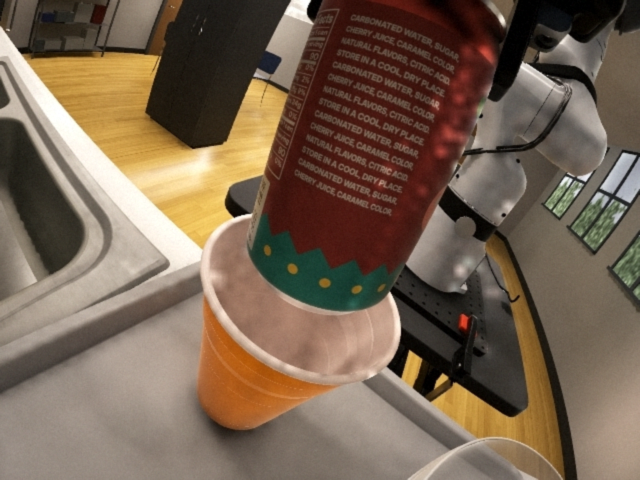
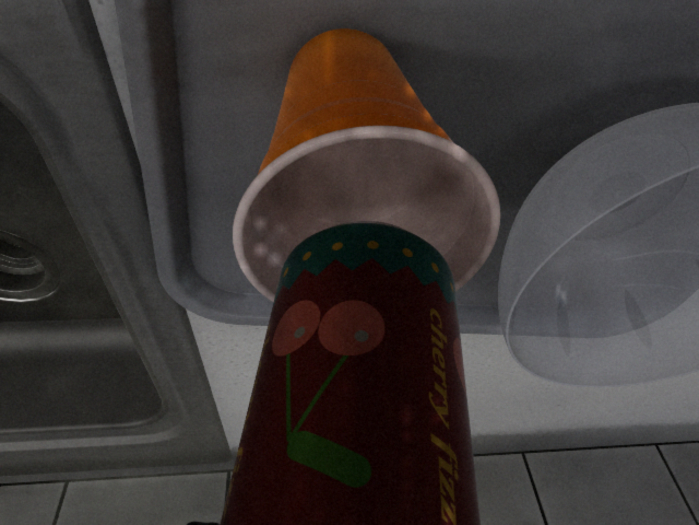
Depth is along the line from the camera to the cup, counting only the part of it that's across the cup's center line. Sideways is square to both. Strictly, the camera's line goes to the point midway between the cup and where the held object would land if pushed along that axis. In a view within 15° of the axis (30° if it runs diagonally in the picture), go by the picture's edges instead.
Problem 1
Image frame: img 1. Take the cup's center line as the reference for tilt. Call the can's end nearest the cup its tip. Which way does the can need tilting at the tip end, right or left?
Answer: Left
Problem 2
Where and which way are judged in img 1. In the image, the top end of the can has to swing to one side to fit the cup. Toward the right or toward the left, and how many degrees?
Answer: Toward the right, 9.0°
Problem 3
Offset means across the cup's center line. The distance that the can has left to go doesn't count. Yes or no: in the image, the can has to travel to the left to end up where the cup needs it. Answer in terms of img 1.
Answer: No
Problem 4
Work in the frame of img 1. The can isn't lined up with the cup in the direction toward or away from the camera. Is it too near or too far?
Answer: Too near
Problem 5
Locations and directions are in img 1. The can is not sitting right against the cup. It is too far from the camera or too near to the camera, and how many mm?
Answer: Too near to the camera, by 4 mm.
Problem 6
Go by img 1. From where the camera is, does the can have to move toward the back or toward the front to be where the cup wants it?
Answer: back
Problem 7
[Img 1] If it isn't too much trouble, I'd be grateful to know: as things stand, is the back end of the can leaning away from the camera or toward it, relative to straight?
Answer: Away
